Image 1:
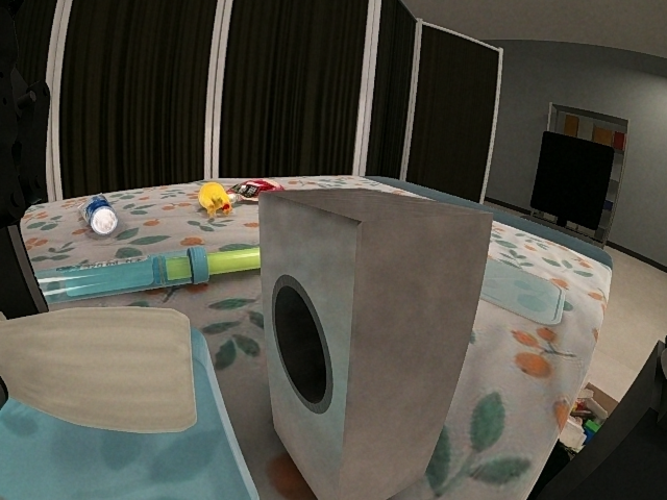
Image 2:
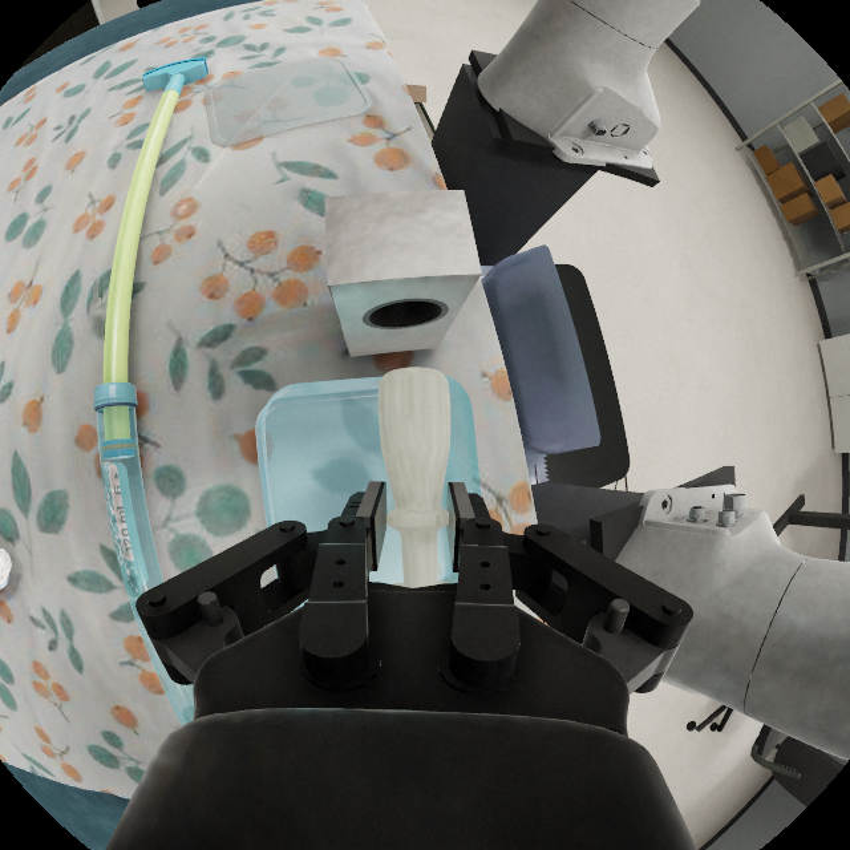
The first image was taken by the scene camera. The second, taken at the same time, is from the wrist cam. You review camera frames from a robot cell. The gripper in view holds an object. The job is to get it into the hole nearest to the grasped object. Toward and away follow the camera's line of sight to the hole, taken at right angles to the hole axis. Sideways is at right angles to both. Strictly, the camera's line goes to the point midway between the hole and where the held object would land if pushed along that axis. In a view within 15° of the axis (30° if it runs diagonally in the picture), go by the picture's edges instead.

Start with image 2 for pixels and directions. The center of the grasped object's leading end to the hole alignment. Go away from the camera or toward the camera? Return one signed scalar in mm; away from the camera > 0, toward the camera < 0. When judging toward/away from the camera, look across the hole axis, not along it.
-0.3

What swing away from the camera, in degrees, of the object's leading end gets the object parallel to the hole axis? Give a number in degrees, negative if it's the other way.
-8

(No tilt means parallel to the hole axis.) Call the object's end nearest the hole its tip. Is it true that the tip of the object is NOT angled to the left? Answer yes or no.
yes

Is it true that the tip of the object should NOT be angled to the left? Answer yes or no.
no
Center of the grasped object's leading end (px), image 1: (192, 370)
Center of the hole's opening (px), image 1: (296, 345)
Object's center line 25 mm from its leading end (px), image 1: (97, 367)
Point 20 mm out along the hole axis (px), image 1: (224, 362)
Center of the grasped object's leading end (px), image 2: (413, 376)
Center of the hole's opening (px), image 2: (405, 315)
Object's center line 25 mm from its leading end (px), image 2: (415, 432)
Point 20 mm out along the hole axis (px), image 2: (410, 357)
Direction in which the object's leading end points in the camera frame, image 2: [-0.04, -0.98, 0.18]
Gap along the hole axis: 28.5 mm
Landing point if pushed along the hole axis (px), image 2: (405, 315)
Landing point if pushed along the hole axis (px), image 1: (296, 346)
